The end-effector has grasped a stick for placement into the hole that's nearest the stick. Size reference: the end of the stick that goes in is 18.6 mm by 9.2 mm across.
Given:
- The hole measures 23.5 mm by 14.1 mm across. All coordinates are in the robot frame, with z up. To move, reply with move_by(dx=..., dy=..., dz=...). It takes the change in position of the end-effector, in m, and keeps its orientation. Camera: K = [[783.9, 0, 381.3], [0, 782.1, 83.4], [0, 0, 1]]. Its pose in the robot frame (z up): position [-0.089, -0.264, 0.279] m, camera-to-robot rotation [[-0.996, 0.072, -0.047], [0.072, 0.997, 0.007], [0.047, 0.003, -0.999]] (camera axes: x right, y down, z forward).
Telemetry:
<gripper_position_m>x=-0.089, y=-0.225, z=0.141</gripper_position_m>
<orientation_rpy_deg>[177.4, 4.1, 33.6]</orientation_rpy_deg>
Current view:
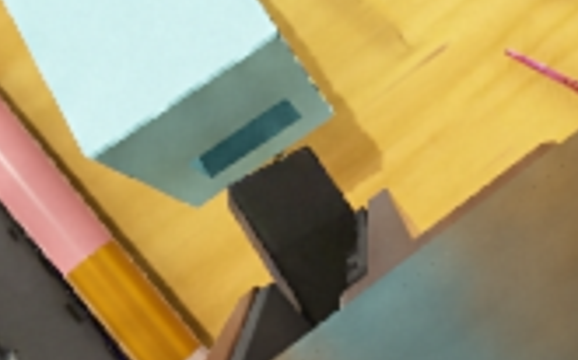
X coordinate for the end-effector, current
-0.089 m
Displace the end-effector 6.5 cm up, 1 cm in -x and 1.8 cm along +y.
move_by(dx=-0.010, dy=0.018, dz=0.065)
